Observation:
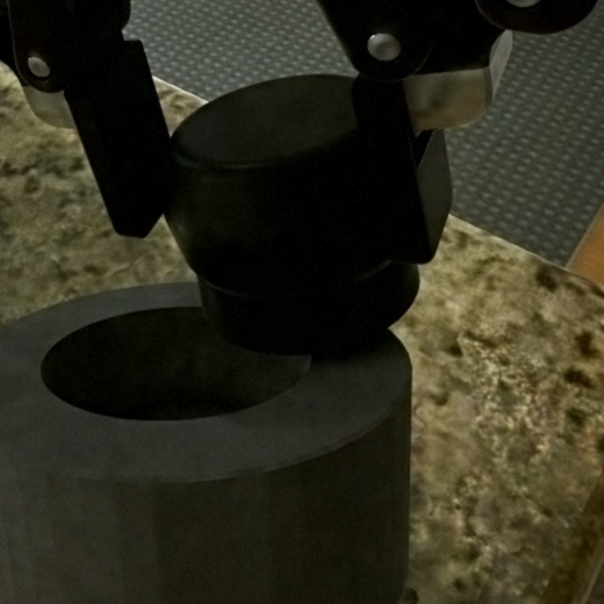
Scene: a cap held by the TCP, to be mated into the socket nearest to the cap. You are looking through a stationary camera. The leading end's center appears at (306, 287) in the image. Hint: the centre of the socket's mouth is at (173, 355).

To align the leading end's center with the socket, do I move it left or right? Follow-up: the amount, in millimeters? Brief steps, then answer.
Leading end at (306, 287), socket at (173, 355)
Gap along the axis ≈ 7.6 mm
Pushed straight in, it lands at (307, 319)
Its miss has a component of 135.4 px right
Scale that way ≈ 4.61 px/mm
Offset = 135.4 / 4.61 = 29.4 mm
So: Left, 29.4 mm
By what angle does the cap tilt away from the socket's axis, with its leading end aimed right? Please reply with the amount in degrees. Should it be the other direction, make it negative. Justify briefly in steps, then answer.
Leading end at (306, 287)
30 mm back along its center line: (284, 170)
If it were straight, that would be at (303, 155)
The difference has a component of 22.5 px left
At about 4.89 px/mm, that's 22.5 / 4.89 = 4.6 mm
Its rear end leans asin(4.6 / 30) = 9° that way, so its leading end points right
So: 9
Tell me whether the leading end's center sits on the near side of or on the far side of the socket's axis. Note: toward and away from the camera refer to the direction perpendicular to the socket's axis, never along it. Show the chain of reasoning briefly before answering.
Leading end at (306, 287), socket at (173, 355)
Gap along the axis ≈ 7.6 mm
Pushed straight in, it lands at (307, 319)
Its miss has a component of 31.7 px to the far side
Scale that way ≈ 1.8 px/mm
Offset = 31.7 / 1.8 = 17.6 mm
So: Far side
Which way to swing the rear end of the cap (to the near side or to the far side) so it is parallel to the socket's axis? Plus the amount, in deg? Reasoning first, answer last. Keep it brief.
If it were straight, the cap would be seen about 70° from end-on
It's seen about 55° from end-on
Its rear end leans 70 - 55 = 15° to the near side, so its leading end points to the far side
So: Far side, 15 deg
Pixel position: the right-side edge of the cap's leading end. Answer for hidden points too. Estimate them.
(418, 269)
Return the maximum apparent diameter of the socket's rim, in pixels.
270 px
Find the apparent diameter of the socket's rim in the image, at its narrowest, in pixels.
113 px
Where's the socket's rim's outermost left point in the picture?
(43, 358)
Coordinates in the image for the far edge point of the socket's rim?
(180, 306)
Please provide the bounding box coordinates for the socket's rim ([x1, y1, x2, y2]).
[41, 306, 311, 420]
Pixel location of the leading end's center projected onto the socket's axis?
(170, 321)
